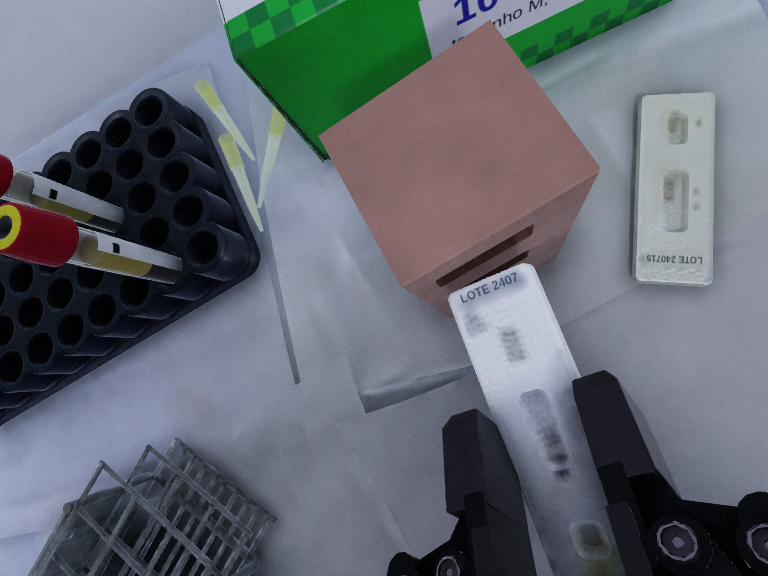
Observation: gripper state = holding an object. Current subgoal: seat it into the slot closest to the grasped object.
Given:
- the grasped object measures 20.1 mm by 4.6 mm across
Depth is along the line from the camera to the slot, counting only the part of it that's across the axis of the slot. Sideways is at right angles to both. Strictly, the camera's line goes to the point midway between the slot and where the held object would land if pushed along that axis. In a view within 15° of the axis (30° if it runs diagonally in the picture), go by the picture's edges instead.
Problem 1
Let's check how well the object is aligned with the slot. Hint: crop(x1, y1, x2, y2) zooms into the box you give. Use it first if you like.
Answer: crop(308, 116, 768, 576)
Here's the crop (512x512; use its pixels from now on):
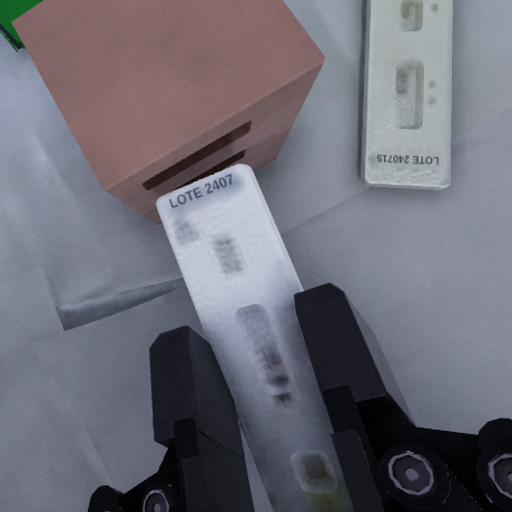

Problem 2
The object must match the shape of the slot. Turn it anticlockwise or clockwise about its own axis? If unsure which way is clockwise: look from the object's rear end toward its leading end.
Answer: clockwise

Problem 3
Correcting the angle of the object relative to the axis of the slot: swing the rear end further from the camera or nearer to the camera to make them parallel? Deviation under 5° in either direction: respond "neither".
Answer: neither

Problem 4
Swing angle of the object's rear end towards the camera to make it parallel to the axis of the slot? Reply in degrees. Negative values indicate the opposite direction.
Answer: 2.6

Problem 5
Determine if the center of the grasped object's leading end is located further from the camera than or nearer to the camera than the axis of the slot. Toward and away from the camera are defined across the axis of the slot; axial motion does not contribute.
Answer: nearer

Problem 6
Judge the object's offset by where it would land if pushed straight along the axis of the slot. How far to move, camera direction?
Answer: 4 mm away from the camera.

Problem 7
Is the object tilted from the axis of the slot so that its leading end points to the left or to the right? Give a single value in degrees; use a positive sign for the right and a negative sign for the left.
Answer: 9.2

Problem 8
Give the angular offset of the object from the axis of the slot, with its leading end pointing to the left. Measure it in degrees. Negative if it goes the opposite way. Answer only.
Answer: -9.2
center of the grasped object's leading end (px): (199, 180)
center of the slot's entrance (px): (196, 157)
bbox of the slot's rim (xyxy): [140, 118, 252, 191]
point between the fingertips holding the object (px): (253, 322)
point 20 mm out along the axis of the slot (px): (247, 239)
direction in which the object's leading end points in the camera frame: [-0.33, -0.93, 0.18]
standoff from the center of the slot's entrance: 5 mm
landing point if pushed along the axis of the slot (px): (186, 158)
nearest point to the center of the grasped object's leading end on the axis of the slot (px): (209, 178)
